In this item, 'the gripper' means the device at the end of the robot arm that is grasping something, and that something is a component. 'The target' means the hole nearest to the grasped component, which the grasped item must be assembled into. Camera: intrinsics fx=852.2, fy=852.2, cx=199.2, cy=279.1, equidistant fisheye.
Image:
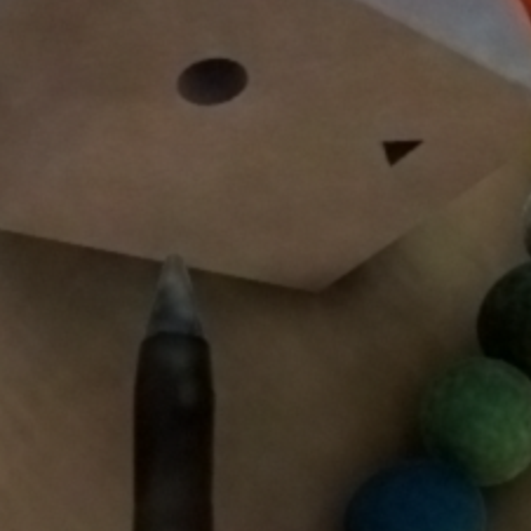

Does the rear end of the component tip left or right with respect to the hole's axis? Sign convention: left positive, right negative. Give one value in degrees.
7
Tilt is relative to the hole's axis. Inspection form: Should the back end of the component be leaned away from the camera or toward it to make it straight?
The back end should be leaned 2° away from the camera.
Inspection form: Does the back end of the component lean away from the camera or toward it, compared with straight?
The back end leans 2° toward the camera.
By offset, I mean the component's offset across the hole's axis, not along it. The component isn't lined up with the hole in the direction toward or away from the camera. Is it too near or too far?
Too near
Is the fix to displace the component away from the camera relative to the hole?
Yes
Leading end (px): (174, 257)
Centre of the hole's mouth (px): (212, 82)
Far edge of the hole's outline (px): (215, 104)
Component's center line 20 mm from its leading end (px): (175, 397)
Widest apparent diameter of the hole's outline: 72 px
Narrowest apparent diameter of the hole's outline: 46 px
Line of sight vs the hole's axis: 50°
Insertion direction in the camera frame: [-0.14, -0.88, 0.45]
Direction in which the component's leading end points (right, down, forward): [-0.02, -0.88, 0.47]
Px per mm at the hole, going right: 6.5
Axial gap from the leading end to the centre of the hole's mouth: 30.0 mm
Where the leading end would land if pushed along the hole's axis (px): (150, 88)
